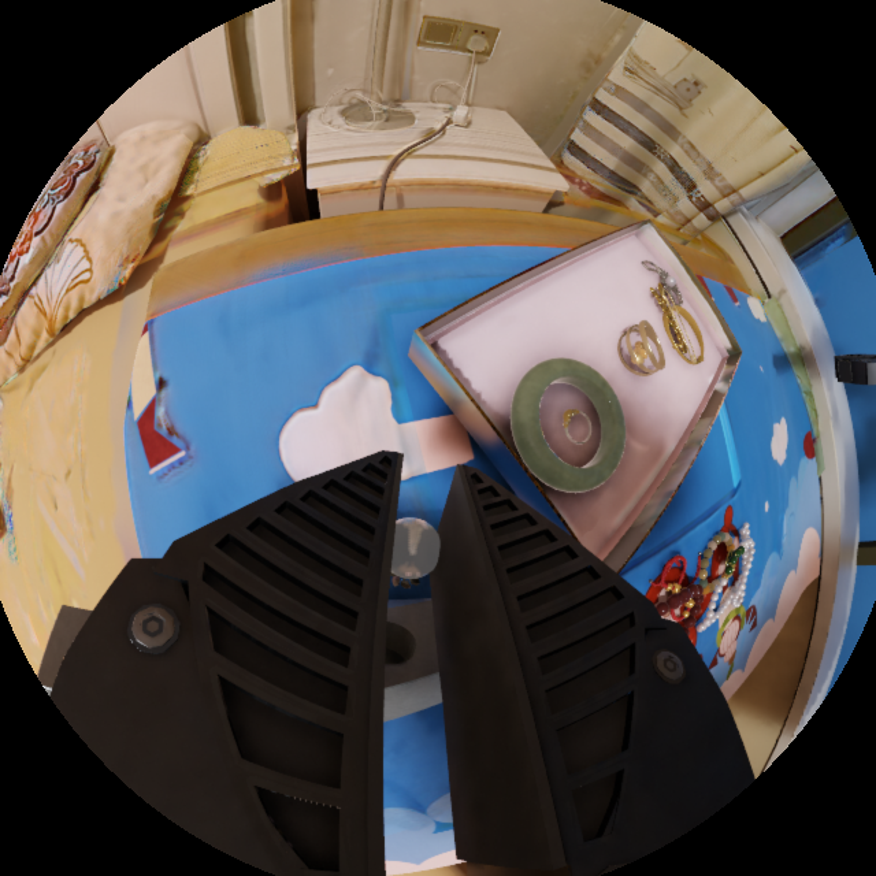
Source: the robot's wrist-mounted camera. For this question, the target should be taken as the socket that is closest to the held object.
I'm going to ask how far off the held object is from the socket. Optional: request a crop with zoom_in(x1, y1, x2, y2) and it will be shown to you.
zoom_in(240, 430, 540, 730)
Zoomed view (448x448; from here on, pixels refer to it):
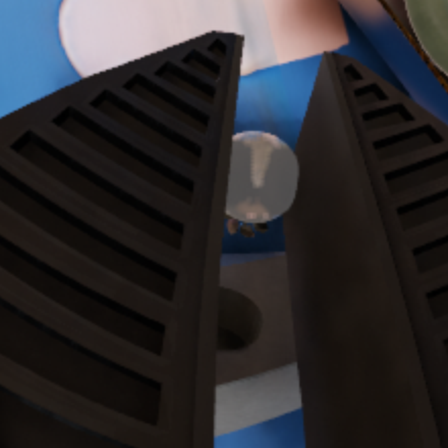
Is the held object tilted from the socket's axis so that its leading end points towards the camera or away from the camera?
Away
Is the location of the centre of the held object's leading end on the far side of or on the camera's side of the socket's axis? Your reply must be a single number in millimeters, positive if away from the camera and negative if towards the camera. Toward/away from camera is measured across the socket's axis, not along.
0
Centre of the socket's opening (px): [219, 316]
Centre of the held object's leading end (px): [242, 231]
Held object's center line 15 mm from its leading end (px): [254, 177]
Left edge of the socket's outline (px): [175, 305]
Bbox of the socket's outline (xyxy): [174, 285, 263, 350]
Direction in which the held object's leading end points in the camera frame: [-0.19, 0.84, 0.50]
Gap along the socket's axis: 23 mm
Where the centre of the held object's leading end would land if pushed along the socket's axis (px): [221, 318]
